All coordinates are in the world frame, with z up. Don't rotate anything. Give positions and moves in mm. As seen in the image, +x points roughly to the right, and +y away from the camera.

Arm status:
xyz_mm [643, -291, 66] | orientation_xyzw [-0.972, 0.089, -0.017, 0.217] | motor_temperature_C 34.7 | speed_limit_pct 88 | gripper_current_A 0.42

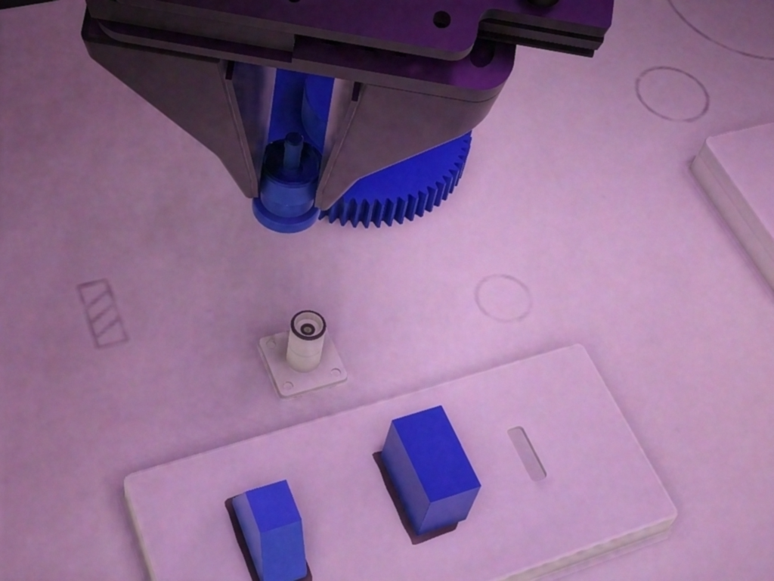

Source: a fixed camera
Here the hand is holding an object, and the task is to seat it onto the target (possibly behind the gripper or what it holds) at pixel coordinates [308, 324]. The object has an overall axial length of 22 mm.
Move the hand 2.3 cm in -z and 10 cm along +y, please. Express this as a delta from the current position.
[0, 100, -23]
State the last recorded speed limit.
88%
